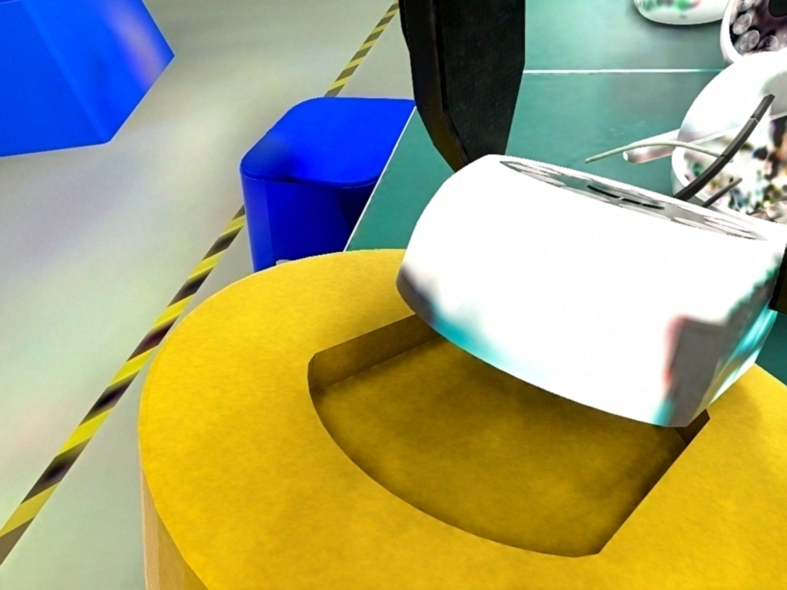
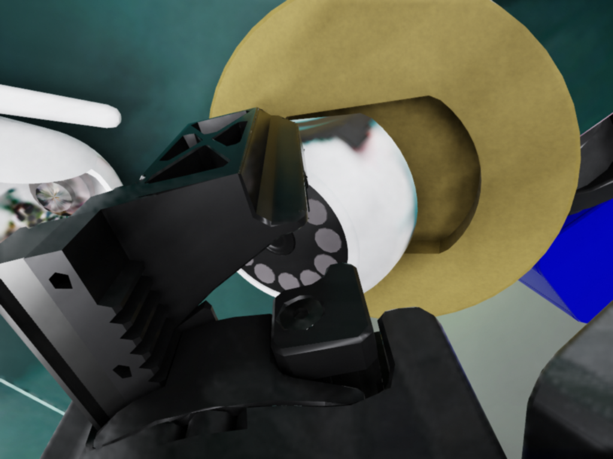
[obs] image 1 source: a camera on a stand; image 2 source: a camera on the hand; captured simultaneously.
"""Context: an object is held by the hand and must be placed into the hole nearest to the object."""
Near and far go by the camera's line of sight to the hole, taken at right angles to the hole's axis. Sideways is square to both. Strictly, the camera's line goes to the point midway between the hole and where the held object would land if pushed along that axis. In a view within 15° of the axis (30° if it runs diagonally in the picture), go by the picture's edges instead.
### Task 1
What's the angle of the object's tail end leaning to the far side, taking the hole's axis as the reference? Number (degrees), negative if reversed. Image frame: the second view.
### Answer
5.5
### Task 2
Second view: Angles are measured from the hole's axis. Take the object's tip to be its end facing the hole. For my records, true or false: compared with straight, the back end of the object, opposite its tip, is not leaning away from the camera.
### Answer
False
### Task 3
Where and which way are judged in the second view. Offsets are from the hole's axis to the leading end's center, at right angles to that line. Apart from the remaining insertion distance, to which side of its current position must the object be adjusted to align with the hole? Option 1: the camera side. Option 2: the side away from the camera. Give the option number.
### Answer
1
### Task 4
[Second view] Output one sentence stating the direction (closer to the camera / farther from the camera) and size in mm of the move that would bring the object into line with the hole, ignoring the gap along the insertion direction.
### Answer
Move it 10.2 mm closer to the camera.
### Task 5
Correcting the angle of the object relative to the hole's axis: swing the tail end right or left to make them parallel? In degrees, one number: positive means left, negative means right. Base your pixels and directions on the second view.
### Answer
-6.3
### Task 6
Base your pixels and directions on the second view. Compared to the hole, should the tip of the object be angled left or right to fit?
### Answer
Left.
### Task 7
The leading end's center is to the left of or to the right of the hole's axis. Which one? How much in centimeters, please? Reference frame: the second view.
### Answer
Left, 1.62 cm
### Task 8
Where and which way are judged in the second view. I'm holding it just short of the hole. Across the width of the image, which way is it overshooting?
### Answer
To the left.
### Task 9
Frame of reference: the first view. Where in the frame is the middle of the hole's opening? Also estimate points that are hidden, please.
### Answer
[513, 386]
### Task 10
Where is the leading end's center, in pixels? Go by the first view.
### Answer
[576, 325]
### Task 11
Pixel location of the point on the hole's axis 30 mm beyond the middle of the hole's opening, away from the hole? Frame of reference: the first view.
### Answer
[552, 251]
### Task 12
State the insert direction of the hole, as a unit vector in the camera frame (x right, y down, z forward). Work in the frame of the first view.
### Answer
[-0.15, 0.88, 0.44]
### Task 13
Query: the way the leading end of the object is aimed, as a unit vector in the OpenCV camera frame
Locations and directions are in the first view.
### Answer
[-0.24, 0.91, 0.33]
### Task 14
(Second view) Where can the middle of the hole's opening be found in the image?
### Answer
[365, 187]
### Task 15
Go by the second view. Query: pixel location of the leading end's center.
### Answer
[312, 196]
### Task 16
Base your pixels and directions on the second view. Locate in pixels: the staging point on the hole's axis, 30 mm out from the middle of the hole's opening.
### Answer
[347, 226]
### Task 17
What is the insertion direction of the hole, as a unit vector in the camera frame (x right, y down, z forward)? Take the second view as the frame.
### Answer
[0.32, -0.52, 0.79]
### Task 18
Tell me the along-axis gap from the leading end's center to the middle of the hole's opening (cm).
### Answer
0.92 cm
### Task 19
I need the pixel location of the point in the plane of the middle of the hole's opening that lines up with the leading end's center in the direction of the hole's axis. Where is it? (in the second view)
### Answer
[319, 186]
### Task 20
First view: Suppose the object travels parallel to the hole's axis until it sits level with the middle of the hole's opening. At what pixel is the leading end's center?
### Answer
[565, 360]
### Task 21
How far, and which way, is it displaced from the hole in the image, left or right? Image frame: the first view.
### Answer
8.7 mm right
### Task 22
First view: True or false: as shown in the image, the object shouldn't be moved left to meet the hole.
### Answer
False
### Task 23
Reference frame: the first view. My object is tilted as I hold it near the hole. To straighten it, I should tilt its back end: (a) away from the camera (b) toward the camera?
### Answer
b
